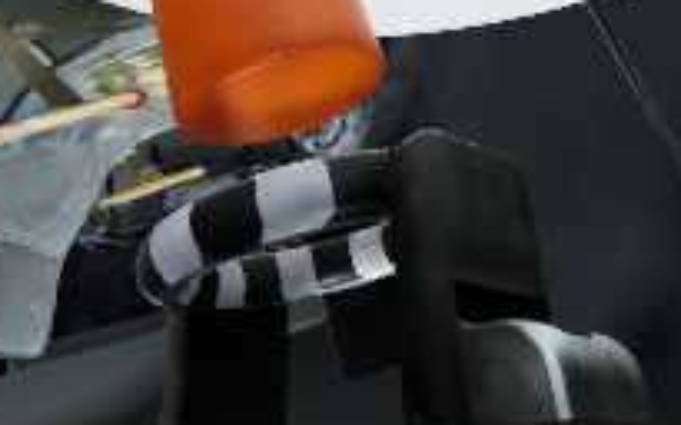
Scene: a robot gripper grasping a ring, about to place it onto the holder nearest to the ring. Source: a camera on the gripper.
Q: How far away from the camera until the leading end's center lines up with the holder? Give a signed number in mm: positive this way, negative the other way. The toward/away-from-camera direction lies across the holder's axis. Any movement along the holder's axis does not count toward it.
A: 0.1
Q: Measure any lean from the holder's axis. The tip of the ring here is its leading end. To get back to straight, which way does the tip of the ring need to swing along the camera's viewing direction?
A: Toward the camera
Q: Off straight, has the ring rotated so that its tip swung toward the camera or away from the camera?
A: Away from the camera
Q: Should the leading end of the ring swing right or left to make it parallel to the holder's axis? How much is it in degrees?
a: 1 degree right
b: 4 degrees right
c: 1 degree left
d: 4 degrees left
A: d
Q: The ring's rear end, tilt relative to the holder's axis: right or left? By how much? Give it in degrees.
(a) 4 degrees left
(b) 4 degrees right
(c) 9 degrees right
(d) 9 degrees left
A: a
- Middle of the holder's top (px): (286, 105)
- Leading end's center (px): (315, 208)
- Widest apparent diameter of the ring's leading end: 335 px
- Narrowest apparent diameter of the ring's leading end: 92 px
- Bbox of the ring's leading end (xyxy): [145, 142, 472, 259]
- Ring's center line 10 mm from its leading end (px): (327, 265)
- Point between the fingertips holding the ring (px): (322, 201)
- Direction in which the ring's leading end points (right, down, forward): [-0.24, -0.87, 0.43]
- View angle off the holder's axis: 68 degrees
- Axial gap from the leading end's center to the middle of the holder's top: 20.4 mm
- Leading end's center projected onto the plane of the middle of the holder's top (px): (285, 105)
